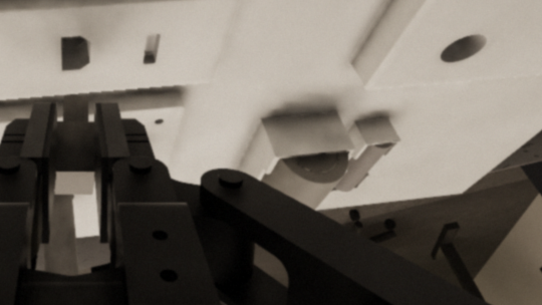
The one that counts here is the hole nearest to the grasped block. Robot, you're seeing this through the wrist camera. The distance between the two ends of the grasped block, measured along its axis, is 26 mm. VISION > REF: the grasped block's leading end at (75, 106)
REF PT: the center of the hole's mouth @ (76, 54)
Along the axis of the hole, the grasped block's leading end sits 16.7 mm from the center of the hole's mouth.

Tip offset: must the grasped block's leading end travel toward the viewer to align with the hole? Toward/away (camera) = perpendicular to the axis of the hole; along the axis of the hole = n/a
Yes
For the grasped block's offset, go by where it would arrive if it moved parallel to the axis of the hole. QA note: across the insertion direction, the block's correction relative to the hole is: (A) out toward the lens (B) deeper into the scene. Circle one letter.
A
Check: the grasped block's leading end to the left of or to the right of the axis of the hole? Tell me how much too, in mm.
Left, 2.2 mm
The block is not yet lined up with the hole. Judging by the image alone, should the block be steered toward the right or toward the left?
Toward the right
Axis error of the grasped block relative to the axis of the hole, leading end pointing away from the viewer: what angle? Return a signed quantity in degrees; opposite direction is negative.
-6
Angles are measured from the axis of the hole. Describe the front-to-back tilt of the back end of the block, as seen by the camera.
Leaning away from the camera
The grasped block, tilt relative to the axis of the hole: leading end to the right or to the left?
Right
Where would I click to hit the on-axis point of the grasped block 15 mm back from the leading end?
(75, 149)
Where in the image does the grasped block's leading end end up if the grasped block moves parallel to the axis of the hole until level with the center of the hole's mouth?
(71, 67)
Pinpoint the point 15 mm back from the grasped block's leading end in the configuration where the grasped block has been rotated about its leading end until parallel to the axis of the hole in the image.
(80, 147)
